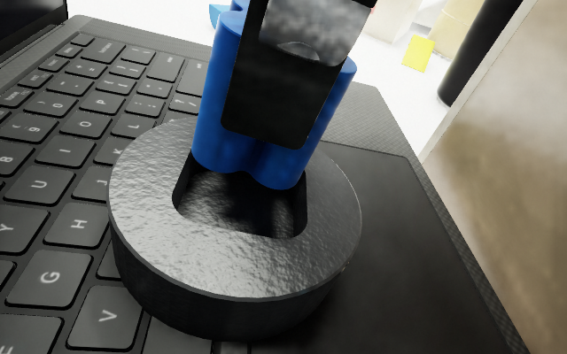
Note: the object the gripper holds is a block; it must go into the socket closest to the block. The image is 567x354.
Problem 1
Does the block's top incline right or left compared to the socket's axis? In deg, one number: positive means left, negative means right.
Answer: -5
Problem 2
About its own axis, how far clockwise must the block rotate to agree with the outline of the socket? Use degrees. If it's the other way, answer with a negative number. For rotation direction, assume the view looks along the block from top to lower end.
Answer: -1
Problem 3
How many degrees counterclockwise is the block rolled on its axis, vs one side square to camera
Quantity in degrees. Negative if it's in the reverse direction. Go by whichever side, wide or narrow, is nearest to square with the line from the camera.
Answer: 4
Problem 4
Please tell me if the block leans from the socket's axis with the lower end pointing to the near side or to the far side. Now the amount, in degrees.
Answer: far side, 1 degree
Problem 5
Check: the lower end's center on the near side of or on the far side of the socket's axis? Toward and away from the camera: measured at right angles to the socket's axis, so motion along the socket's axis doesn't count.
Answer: far side
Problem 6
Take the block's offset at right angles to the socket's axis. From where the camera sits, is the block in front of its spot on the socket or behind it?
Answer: behind
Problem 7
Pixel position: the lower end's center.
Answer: (250, 146)
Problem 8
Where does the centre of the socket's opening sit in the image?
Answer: (246, 182)
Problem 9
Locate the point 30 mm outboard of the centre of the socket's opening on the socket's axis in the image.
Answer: (267, 100)
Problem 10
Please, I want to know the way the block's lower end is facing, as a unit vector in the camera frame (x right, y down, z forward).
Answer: [-0.33, 0.70, 0.63]
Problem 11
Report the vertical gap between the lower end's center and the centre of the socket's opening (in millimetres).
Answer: 3.9 mm
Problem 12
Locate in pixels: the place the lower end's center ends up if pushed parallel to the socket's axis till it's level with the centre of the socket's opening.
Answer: (248, 155)
